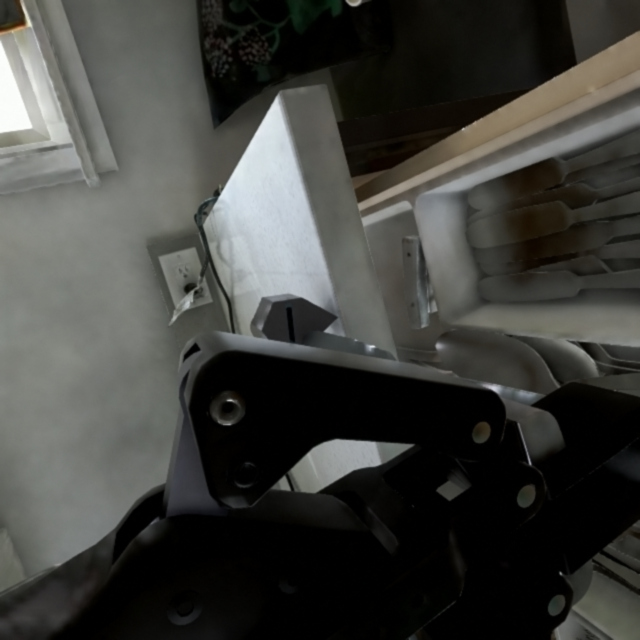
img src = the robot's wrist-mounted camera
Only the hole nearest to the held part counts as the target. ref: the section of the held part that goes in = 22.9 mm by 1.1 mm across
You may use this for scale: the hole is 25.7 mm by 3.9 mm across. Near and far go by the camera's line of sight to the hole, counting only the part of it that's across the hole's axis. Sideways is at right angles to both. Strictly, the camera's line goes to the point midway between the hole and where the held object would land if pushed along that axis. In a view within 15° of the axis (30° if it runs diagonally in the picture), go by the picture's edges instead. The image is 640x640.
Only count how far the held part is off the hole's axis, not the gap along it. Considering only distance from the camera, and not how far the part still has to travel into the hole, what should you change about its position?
Move it closer to the camera
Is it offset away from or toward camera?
Away
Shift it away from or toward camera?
Toward
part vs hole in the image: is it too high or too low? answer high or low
low
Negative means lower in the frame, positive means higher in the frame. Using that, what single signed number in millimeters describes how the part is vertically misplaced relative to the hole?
-7.6 mm
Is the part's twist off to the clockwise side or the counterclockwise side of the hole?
clockwise
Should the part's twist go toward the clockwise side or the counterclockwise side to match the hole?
counterclockwise
